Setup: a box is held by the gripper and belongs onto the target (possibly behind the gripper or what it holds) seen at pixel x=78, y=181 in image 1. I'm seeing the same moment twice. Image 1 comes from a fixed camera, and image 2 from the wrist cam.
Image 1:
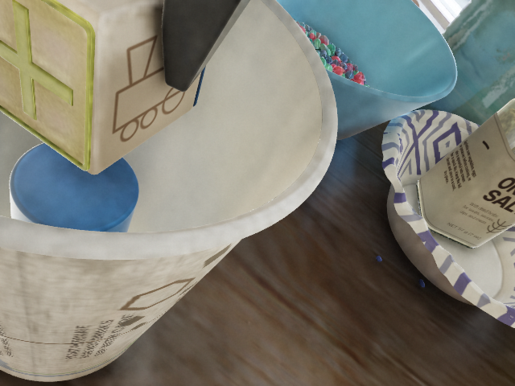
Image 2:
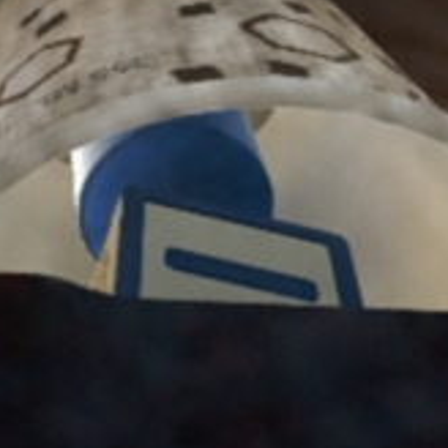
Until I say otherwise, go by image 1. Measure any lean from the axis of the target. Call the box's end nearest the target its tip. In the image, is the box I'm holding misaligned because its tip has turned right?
Yes
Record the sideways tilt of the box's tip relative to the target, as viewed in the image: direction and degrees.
Right, 6°
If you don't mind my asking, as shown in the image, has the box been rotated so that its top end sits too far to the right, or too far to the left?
Its top end sits 6° too far to the left.
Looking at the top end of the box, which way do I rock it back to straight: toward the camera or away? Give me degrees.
Toward the camera, 2°
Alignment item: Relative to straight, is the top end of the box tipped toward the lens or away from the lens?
The top end is tipped 2° away from the lens.
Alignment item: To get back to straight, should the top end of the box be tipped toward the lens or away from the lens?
The top end should be tipped 2° toward the lens.
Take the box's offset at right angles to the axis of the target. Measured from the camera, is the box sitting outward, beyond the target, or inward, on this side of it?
Outward
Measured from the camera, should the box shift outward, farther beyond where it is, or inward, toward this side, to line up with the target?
Inward
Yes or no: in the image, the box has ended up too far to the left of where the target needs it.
No
